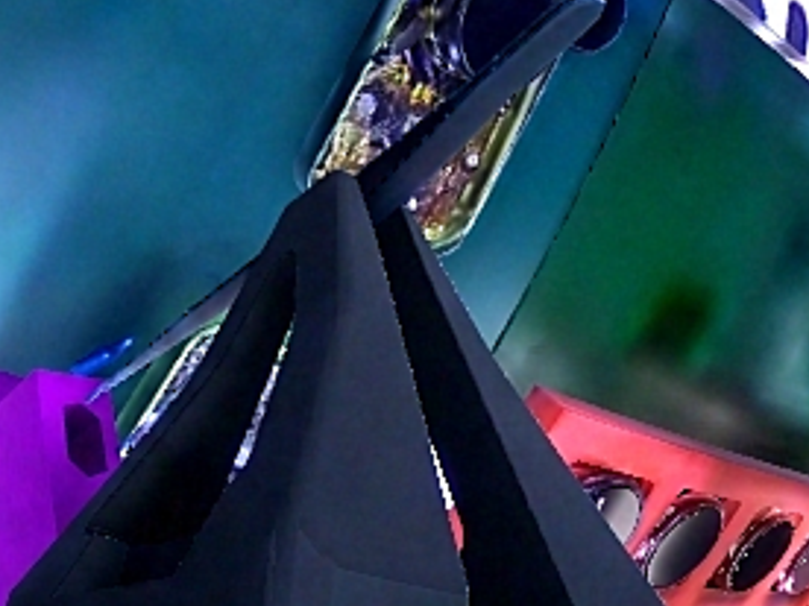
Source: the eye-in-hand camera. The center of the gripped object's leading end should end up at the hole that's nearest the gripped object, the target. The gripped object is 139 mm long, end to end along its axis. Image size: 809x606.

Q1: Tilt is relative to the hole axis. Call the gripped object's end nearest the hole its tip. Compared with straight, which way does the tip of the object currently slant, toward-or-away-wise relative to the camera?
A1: Away from the camera
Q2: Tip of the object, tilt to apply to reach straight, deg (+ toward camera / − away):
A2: 2°
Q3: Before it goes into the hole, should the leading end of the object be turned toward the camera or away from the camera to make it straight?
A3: toward
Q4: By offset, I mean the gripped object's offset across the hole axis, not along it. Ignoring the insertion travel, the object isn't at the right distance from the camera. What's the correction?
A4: Bring it closer to the camera.
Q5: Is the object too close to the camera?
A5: No.
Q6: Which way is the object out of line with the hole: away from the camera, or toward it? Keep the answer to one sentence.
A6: It is out of line away from the camera.
